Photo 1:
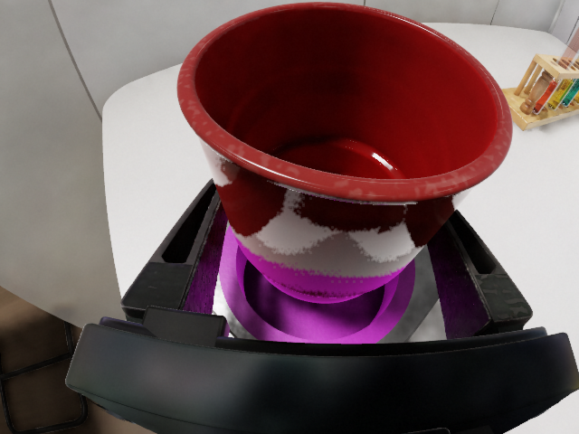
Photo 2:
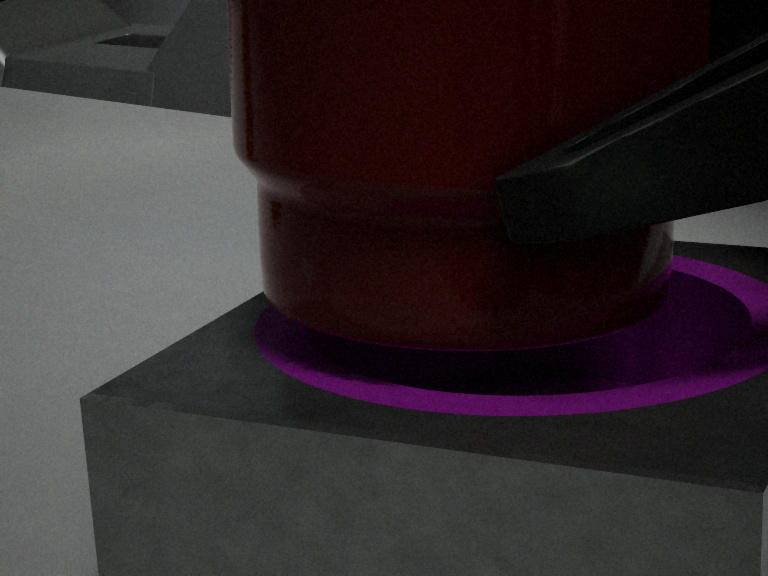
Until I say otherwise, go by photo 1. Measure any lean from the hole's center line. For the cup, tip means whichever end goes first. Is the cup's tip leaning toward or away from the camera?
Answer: It's leaning away from the camera.
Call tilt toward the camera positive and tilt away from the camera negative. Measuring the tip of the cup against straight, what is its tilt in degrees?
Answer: -2°
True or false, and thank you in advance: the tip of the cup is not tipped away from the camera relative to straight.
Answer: False
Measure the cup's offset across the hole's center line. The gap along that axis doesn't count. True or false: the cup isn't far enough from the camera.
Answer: False
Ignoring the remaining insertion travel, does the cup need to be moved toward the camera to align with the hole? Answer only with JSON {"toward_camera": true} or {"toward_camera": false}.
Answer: {"toward_camera": true}
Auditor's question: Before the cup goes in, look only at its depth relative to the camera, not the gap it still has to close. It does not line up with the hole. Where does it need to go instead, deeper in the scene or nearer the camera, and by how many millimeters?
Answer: Nearer the camera, 10.5 mm
